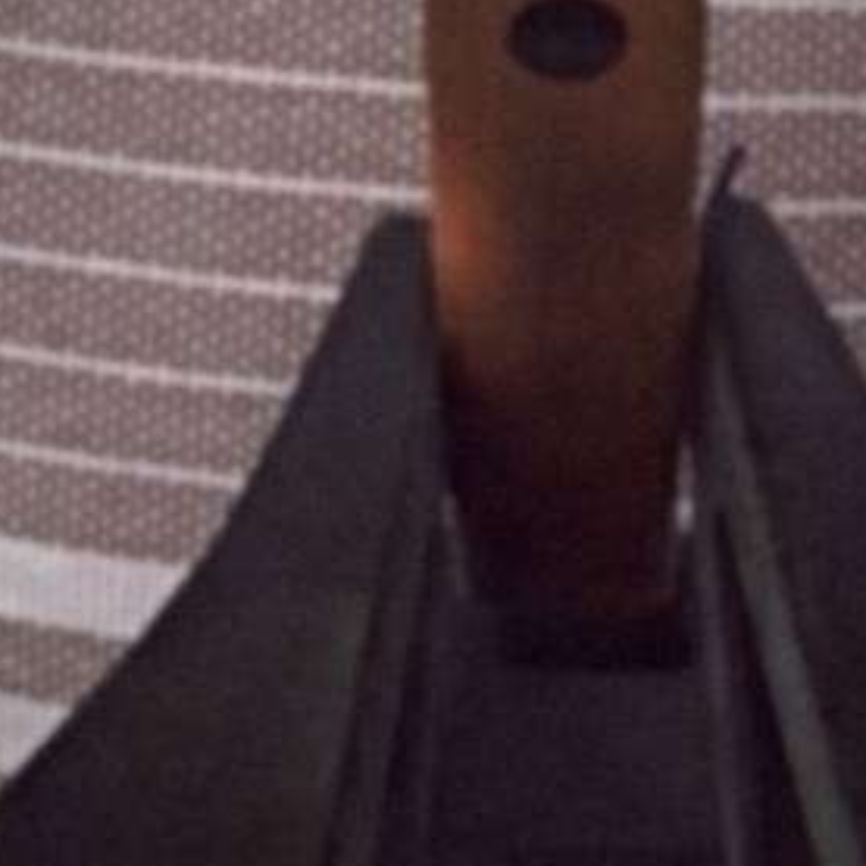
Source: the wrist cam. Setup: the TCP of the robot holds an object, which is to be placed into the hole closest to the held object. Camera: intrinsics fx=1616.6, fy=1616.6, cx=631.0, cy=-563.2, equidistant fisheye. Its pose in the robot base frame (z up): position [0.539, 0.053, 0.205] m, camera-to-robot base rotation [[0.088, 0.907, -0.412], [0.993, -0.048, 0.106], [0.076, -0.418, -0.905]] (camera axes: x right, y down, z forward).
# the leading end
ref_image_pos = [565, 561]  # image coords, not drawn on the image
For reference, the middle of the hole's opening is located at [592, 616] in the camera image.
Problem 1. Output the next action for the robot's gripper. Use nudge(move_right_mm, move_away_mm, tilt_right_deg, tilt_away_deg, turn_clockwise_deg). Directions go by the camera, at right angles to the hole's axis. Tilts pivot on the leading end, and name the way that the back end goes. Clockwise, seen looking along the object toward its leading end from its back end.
nudge(2.2, 7.2, 0, 13, 0)
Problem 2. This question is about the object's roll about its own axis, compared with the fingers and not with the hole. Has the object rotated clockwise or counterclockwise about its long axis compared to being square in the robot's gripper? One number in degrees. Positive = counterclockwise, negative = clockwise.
-2
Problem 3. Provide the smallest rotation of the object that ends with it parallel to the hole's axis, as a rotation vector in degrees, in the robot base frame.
[-1, -13, -1]
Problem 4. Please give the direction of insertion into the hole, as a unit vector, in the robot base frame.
[0.84, -0.07, -0.55]
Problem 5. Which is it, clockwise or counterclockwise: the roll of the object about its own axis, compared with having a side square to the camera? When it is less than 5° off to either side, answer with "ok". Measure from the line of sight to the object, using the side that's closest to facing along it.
ok
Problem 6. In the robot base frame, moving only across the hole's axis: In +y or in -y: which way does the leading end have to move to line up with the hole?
+y
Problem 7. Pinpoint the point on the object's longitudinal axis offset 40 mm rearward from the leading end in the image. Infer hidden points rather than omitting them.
[573, 223]
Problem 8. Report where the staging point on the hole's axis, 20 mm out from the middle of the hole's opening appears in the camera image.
[599, 453]
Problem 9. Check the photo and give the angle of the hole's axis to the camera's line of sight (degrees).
40°
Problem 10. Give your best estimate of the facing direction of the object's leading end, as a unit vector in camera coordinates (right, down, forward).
[-0.04, 0.93, 0.36]
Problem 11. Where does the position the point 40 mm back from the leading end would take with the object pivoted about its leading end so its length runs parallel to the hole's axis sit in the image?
[576, 122]
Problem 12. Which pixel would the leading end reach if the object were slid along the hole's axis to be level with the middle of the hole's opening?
[562, 680]
